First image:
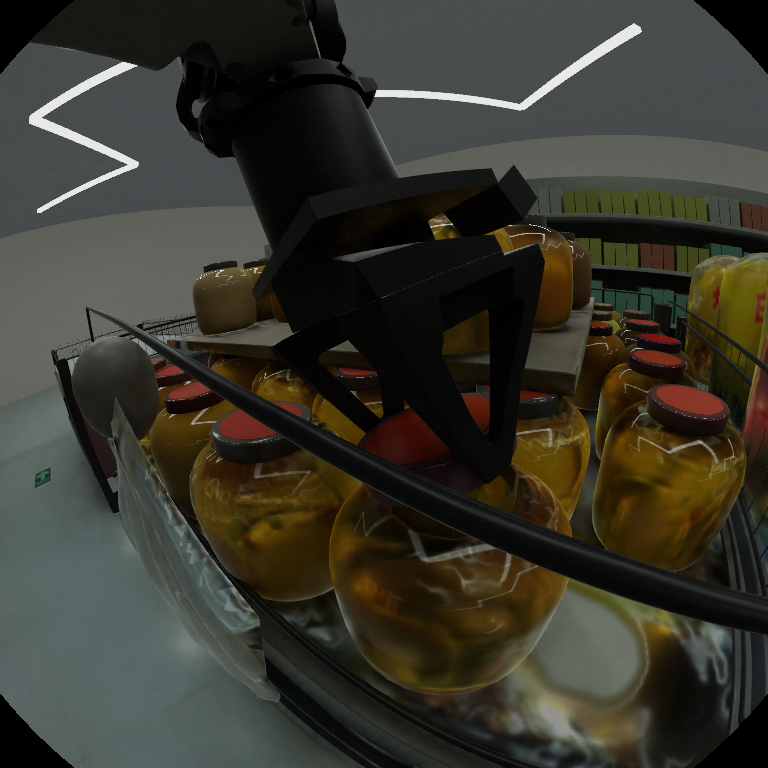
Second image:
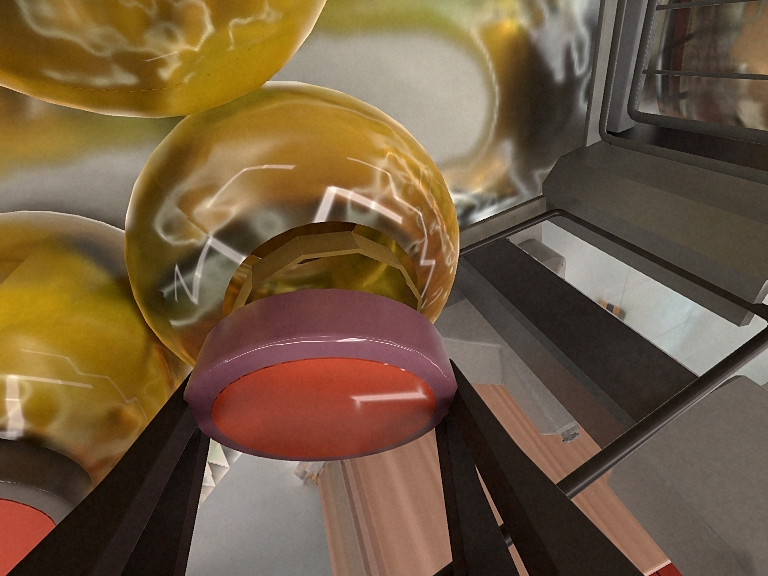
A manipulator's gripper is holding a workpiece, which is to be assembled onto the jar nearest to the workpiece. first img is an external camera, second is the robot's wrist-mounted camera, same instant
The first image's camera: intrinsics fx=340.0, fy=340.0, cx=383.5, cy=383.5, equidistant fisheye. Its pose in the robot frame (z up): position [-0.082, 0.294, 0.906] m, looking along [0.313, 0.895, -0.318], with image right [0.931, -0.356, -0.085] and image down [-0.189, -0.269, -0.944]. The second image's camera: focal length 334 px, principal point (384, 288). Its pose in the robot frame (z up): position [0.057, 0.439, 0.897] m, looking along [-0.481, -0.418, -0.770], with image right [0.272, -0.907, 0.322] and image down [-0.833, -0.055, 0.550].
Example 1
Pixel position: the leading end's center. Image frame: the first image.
(438, 455)
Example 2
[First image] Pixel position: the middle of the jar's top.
(452, 474)
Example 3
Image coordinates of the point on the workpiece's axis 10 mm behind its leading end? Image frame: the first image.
(431, 436)
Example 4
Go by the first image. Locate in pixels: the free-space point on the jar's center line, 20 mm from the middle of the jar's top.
(452, 436)
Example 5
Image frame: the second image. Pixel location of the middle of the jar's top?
(334, 332)
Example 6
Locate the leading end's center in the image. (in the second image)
(329, 371)
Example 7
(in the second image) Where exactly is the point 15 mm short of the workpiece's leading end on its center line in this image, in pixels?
(329, 418)
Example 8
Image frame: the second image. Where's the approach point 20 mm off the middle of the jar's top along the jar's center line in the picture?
(349, 379)
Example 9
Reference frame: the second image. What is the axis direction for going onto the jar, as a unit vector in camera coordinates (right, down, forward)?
[-0.32, -0.55, 0.77]
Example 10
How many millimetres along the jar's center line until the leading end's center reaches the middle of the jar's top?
11.0 mm
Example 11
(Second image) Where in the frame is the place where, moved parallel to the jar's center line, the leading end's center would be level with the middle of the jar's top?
(323, 346)
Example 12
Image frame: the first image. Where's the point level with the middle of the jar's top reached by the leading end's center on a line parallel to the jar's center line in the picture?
(438, 475)
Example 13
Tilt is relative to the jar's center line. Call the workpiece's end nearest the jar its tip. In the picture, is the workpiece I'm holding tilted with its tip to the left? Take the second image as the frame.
No
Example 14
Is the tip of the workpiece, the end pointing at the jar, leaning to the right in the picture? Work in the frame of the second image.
Yes
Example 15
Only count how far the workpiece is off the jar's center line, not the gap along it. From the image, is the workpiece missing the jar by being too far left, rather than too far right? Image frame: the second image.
Yes
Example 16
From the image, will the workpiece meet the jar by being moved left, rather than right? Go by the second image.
No
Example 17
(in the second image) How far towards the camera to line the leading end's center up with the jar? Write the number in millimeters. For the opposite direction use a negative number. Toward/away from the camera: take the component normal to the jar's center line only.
4.5
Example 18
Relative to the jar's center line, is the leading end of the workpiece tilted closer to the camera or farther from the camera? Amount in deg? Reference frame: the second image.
closer, 8.3°
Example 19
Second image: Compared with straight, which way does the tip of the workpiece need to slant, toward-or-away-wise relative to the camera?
Away from the camera
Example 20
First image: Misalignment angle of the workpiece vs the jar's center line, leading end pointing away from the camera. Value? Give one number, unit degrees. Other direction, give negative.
-1.8
